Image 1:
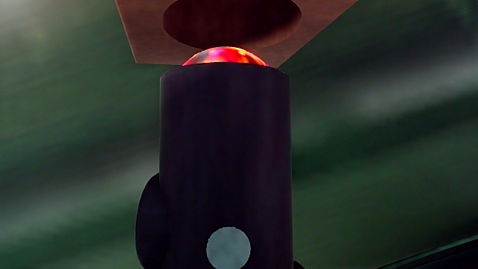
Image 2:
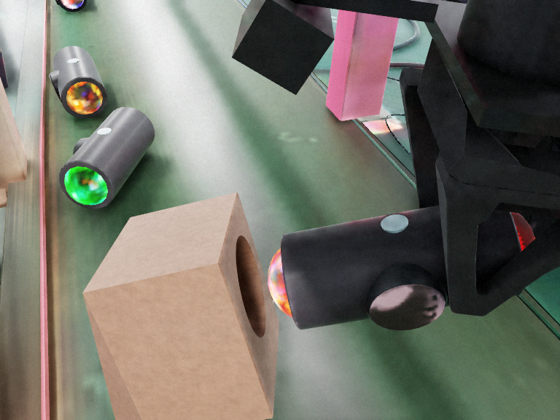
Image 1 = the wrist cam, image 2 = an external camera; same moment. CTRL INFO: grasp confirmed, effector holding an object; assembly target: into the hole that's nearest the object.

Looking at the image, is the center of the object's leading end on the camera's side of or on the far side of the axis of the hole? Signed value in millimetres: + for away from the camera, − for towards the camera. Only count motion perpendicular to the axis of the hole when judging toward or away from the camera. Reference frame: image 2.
-2.4
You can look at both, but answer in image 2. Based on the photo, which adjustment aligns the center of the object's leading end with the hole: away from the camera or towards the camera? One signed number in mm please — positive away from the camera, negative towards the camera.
2.4
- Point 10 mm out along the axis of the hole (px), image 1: (233,54)
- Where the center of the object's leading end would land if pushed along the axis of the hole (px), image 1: (224,26)
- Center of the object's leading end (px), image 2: (269,285)
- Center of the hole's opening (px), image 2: (251,286)
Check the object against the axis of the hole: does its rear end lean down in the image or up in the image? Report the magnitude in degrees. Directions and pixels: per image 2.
Down, 2°
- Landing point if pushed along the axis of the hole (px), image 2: (251,289)
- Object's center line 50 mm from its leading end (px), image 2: (377,266)
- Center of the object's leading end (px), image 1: (225,50)
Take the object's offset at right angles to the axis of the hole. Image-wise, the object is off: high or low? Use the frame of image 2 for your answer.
Low
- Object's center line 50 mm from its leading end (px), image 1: (226,195)
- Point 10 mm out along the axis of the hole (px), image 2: (272,281)
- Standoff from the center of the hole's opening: 8.8 mm
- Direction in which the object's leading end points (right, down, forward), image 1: [-0.01, -1.00, 0.05]
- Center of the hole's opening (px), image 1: (232,26)
